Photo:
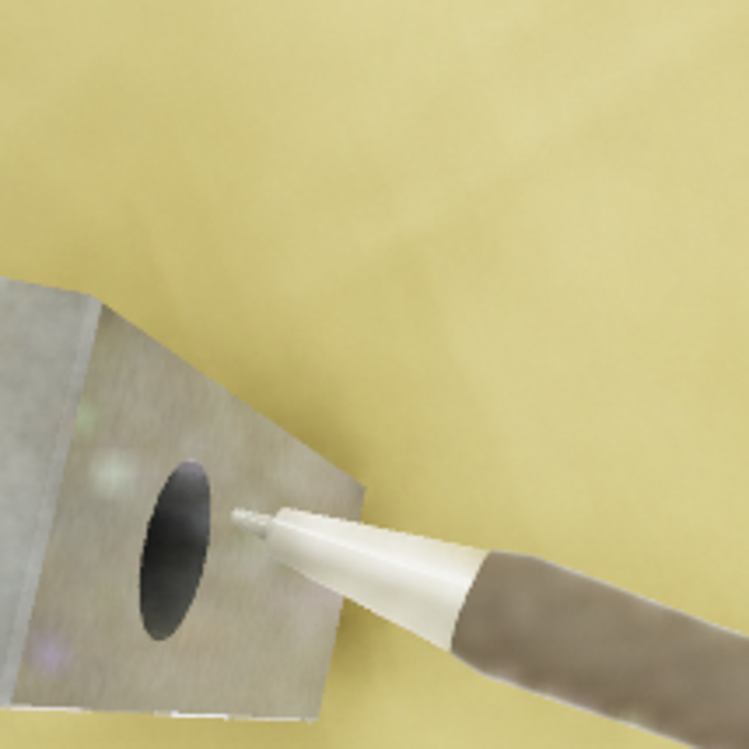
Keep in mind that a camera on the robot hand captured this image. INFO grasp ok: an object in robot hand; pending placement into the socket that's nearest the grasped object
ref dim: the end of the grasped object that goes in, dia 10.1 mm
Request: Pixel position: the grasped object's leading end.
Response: (234, 516)
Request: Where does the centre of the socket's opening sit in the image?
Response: (176, 550)
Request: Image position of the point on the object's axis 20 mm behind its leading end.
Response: (489, 608)
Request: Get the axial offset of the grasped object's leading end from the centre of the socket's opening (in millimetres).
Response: 2.3
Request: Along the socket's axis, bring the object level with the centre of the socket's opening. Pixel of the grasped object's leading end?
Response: (203, 511)
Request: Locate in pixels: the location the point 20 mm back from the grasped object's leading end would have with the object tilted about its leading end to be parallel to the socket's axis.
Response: (502, 563)
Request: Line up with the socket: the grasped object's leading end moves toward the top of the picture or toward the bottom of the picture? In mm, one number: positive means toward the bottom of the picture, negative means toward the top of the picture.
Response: 3.2
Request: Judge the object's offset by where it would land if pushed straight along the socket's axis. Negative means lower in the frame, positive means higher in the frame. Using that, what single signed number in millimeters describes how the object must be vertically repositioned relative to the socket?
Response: -3.2 mm
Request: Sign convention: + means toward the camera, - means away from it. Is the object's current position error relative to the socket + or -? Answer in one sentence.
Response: The error is -.
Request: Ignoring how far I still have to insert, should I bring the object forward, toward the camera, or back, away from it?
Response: I should bring it forward.
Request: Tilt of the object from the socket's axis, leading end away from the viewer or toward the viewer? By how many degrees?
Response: 0°
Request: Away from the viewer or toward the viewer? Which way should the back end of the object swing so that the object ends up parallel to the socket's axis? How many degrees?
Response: 0°
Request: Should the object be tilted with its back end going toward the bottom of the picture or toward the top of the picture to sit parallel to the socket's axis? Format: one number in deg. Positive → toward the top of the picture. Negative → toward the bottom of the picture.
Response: 10
